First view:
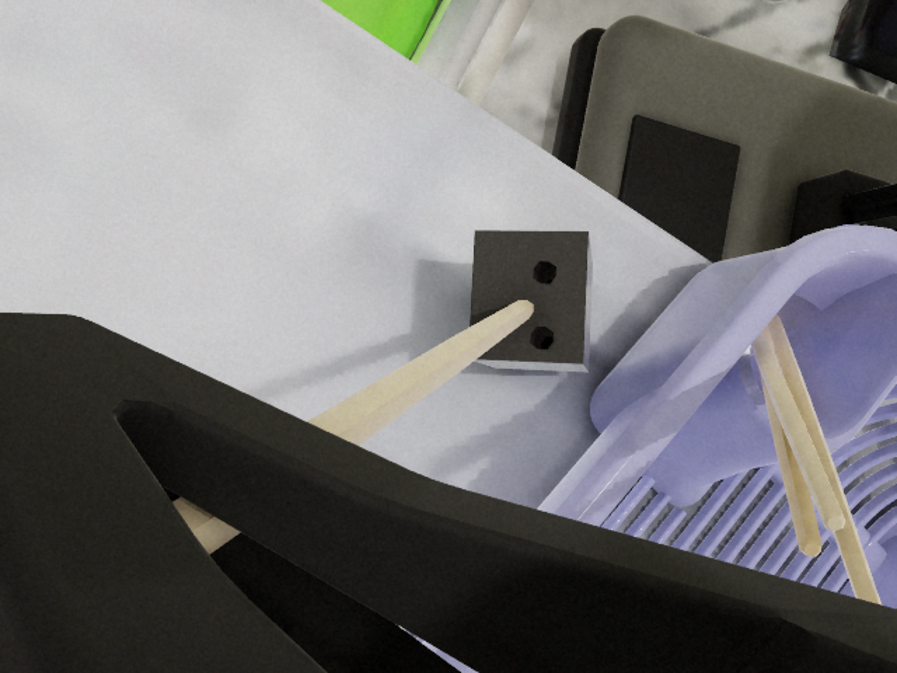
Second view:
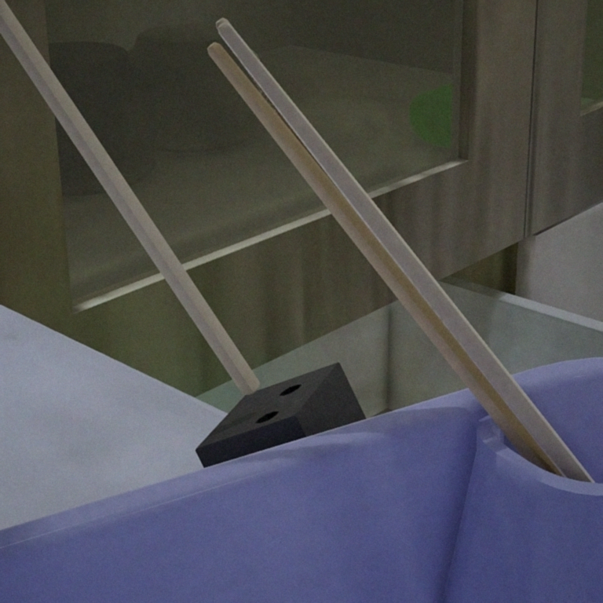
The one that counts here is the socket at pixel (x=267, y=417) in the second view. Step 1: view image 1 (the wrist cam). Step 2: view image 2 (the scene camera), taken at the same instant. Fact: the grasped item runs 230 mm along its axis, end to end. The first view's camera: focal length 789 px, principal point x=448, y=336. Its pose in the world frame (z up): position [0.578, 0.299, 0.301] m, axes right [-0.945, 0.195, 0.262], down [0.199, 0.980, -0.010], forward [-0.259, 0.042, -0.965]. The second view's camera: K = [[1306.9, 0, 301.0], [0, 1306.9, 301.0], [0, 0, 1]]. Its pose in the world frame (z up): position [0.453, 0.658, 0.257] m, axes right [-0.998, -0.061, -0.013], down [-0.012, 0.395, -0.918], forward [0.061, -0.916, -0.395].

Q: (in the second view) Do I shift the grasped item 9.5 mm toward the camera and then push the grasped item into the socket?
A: Not yet. Swing the grasped item's rear end 7 degrees right and 10 degrees away from the camera, pivoting on its leading end. Then make that move, and guide it straight in.
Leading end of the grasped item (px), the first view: x=524, y=308
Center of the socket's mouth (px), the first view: x=541, y=337
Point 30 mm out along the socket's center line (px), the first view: x=532, y=328
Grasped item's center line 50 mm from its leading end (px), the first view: x=496, y=327
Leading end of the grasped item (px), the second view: x=252, y=390
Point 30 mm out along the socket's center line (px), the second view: x=223, y=328
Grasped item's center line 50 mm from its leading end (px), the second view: x=163, y=258
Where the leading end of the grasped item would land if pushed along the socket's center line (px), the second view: x=262, y=411
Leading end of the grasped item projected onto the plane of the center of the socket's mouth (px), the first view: x=526, y=311
